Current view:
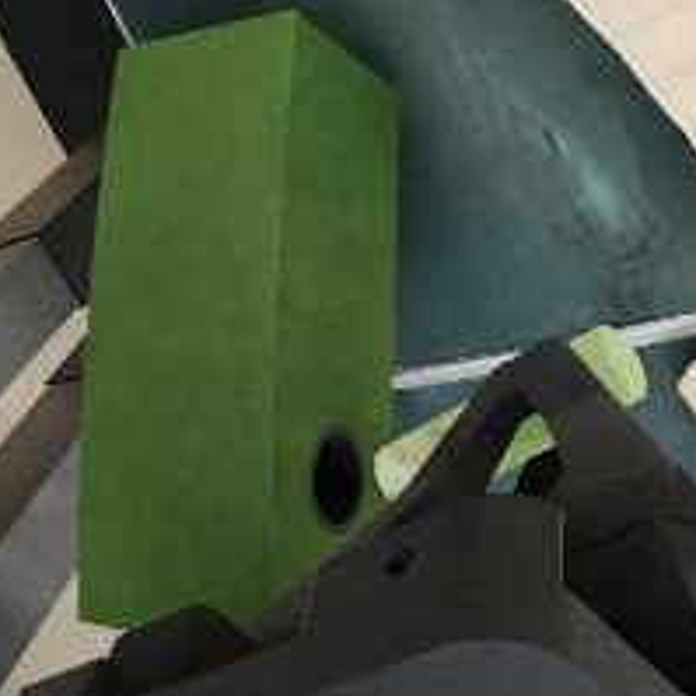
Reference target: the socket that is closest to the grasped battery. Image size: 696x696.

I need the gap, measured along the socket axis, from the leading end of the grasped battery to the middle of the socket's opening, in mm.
9.6 mm

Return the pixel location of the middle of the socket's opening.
[338, 479]

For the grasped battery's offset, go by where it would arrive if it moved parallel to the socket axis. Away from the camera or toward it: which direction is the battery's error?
Away from the camera.

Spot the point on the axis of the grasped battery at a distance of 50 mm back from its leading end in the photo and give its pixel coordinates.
[628, 358]

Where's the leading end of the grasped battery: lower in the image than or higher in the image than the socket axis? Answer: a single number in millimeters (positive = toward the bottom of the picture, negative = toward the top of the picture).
0.6

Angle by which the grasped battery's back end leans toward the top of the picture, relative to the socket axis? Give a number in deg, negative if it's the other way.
25

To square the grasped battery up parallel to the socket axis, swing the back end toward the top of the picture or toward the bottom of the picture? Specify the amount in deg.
Down, 25°

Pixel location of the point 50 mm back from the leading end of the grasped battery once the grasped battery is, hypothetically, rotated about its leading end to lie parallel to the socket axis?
[666, 481]

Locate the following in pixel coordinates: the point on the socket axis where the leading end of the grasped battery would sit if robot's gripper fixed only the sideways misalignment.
[384, 480]

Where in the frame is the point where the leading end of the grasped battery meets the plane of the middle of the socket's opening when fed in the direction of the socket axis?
[350, 483]

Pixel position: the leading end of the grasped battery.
[395, 484]
